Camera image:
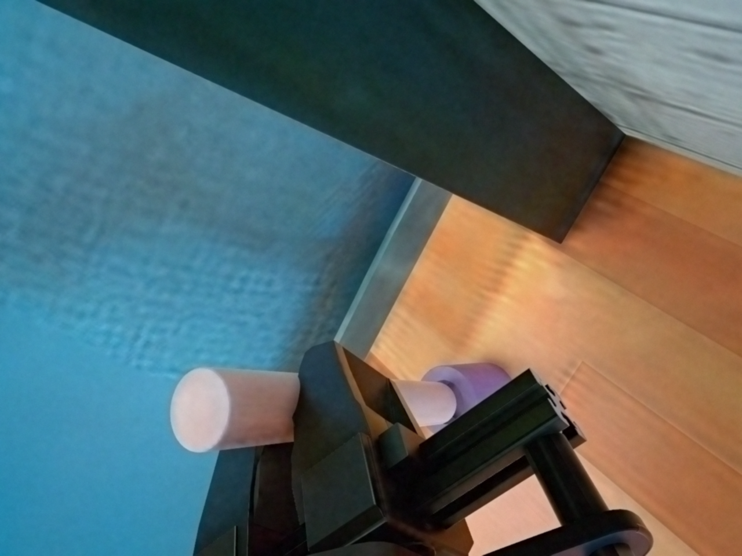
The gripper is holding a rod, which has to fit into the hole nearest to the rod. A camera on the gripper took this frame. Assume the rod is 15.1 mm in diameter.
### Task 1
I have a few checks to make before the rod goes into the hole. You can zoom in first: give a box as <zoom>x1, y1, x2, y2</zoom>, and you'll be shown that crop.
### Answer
<zoom>350, 330, 480, 460</zoom>
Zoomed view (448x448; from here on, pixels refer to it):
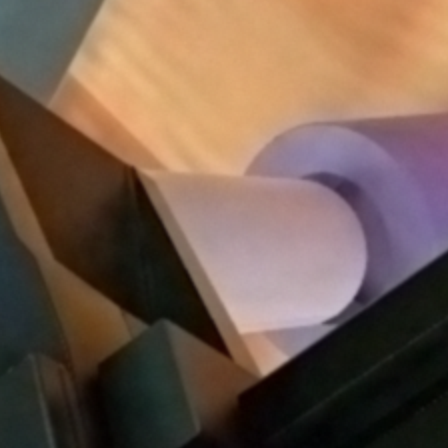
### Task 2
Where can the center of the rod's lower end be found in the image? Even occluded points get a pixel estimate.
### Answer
[300, 251]
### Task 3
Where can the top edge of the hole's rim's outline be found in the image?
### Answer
[312, 172]
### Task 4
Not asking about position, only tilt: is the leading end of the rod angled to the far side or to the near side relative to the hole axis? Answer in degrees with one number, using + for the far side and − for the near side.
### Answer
14
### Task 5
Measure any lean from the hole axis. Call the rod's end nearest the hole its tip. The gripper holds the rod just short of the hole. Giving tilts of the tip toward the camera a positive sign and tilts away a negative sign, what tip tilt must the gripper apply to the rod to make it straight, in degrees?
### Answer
+14°
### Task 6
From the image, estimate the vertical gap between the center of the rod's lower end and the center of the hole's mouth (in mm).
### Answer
5.3
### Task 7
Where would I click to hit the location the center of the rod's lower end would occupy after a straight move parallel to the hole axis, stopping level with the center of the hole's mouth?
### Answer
[328, 247]
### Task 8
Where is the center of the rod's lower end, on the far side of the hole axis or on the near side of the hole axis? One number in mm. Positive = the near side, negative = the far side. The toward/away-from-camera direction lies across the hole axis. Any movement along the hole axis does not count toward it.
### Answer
0.3
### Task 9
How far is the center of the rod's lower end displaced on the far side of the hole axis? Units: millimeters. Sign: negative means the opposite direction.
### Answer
-0.3
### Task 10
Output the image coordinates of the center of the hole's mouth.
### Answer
[326, 248]
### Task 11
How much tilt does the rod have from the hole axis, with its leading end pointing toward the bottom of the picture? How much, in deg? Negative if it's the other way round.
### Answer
3
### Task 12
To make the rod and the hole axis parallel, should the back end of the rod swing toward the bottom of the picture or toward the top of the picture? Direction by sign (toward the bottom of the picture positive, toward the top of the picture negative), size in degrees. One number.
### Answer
3
